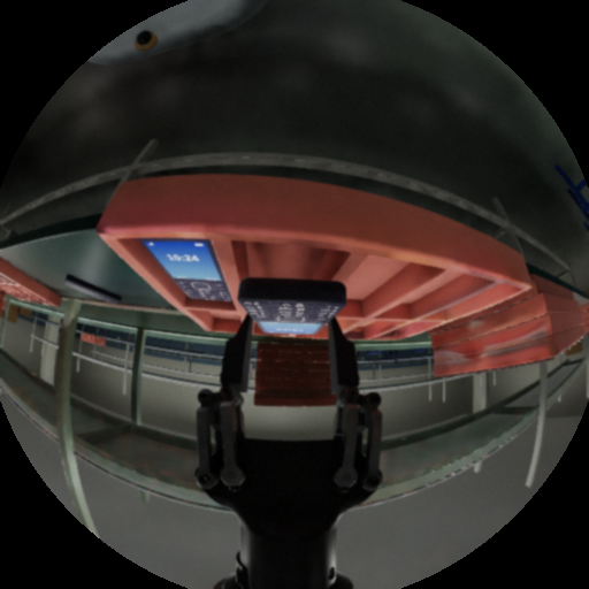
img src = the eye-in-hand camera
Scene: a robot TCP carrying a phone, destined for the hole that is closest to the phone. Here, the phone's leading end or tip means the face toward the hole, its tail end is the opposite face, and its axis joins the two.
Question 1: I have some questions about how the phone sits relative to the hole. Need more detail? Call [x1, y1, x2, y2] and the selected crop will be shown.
[140, 100, 450, 410]
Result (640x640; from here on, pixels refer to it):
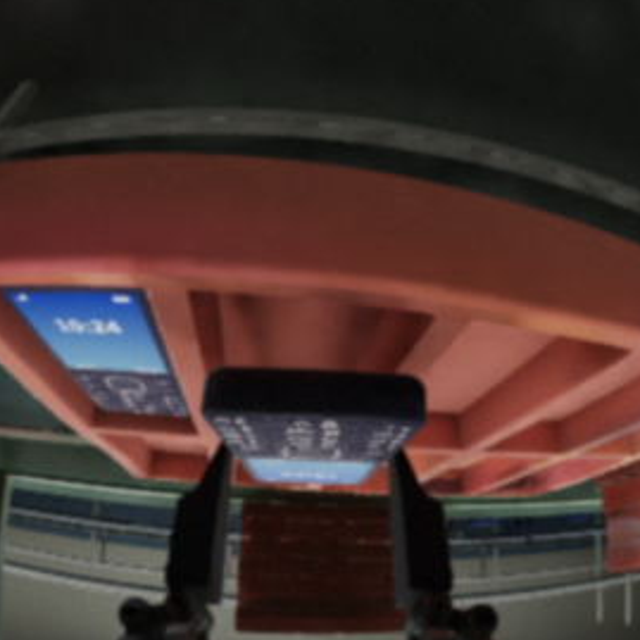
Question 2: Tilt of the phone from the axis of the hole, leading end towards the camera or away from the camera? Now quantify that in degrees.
3° towards
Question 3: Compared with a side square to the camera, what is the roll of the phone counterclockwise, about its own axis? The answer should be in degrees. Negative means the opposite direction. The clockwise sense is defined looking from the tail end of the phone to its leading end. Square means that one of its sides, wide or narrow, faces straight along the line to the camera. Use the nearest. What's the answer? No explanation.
0
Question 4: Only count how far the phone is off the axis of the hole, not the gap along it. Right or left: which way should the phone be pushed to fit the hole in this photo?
It should be pushed to the left.
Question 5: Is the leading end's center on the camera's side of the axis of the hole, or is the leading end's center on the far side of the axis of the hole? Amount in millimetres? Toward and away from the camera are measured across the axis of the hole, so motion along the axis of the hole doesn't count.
Unclear from this view: somewhere between 12 mm to the camera's side and 0 mm. A closer look or another angle would help.
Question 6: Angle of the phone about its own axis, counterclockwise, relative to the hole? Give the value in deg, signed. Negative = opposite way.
6
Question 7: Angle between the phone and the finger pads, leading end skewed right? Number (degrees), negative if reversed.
1
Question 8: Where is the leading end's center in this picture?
(311, 428)
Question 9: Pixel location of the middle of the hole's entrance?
(291, 396)
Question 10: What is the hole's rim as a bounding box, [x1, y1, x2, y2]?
[187, 289, 437, 444]
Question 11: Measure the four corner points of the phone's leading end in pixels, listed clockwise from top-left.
(210, 360), (421, 369), (358, 460), (260, 456)
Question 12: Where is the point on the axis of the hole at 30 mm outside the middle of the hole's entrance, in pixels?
(287, 471)
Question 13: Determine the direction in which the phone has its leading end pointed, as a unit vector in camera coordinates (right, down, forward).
[0.03, -0.95, 0.30]
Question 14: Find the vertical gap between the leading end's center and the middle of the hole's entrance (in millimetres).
14
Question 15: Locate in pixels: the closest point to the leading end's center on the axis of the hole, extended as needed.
(289, 430)
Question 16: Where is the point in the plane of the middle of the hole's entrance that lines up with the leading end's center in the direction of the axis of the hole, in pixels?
(312, 394)
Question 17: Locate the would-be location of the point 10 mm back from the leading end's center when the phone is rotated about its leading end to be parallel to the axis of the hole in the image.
(310, 454)
